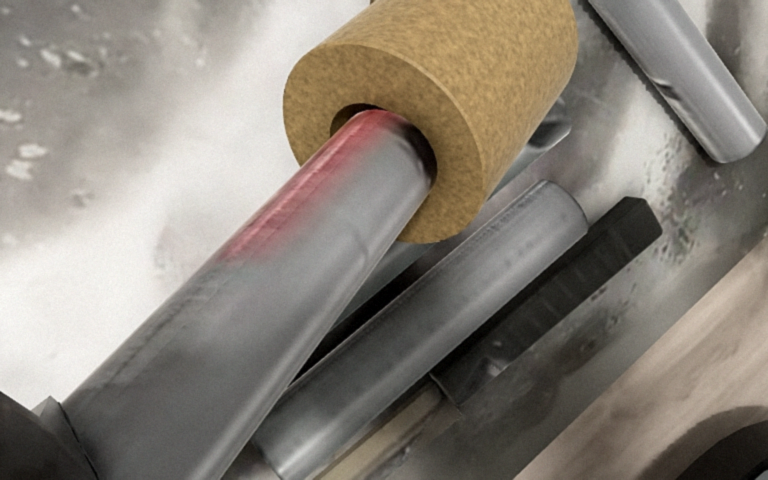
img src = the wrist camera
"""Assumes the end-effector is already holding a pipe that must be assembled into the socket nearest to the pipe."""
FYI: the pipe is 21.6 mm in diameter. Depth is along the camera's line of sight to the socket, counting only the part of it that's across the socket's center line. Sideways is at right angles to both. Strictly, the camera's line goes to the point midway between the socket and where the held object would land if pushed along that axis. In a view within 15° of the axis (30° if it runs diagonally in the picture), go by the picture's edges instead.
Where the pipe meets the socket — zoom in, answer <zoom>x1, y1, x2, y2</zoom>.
<zoom>90, 0, 530, 440</zoom>
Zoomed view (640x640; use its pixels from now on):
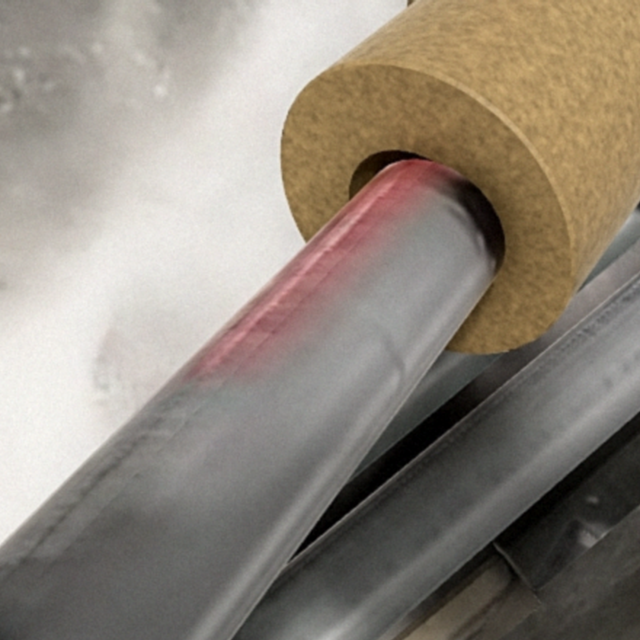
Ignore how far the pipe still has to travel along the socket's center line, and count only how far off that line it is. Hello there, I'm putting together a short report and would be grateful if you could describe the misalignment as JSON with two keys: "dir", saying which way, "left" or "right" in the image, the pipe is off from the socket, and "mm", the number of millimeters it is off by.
{"dir": "right", "mm": 2.3}
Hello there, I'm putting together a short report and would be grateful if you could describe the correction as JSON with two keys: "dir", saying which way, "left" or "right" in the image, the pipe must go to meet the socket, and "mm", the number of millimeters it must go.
{"dir": "left", "mm": 2.3}
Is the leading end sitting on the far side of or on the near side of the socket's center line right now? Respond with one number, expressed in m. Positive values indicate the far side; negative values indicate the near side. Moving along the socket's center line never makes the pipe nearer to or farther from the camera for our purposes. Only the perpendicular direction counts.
-0.0032
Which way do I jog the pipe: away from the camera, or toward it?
away
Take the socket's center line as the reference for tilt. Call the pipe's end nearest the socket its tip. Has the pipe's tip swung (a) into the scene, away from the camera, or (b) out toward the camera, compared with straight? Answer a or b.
a
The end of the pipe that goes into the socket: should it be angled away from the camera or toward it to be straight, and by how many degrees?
Toward the camera, 3.7°
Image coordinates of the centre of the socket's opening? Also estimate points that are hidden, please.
(416, 223)
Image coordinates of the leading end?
(433, 230)
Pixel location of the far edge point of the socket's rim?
(381, 261)
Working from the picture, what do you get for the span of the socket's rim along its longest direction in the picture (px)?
163
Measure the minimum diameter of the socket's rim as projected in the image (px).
111
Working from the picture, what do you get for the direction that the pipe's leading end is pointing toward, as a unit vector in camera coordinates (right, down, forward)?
[0.45, -0.60, 0.66]
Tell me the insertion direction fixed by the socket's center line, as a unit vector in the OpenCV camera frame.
[0.50, -0.61, 0.61]
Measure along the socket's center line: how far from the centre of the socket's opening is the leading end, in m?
0.0019 m
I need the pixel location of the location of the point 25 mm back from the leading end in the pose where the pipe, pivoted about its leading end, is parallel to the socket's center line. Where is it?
(332, 339)
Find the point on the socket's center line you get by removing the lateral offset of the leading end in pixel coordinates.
(410, 230)
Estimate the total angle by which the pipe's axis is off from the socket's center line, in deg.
3.9
